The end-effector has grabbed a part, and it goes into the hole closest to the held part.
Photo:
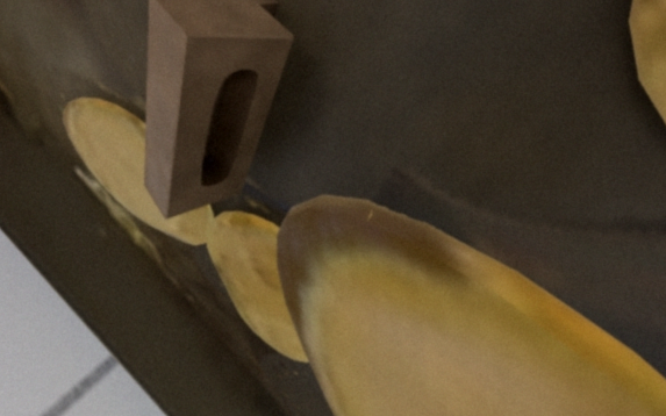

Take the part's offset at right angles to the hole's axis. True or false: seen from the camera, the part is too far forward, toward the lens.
True
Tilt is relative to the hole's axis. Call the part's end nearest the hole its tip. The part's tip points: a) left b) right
b
